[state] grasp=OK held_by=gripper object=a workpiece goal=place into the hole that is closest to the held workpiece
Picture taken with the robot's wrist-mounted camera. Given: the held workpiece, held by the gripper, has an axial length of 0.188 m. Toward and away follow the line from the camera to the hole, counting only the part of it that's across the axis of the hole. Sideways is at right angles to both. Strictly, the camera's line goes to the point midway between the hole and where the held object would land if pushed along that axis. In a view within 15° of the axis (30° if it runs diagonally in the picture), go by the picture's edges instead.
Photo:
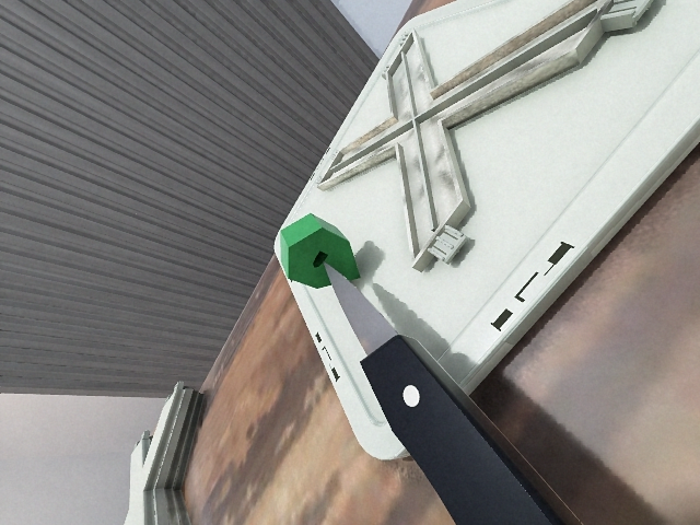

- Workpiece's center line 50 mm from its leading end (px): [361, 318]
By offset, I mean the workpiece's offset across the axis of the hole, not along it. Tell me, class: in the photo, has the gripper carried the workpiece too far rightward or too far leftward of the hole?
It has carried it too far rightward.
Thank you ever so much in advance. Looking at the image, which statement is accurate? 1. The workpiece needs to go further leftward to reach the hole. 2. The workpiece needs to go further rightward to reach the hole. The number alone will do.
1
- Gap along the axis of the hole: 0.4 mm
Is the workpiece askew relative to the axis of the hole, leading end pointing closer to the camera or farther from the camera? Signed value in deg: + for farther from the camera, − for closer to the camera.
1
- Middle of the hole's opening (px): [319, 260]
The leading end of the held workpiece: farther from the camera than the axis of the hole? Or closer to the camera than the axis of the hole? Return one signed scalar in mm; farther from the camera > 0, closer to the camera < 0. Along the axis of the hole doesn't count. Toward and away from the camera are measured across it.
1.9
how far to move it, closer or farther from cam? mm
closer, 1.9 mm
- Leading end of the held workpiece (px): [323, 261]
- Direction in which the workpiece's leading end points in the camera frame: [-0.41, -0.49, 0.77]
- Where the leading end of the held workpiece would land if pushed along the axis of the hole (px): [323, 261]
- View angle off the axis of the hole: 36°
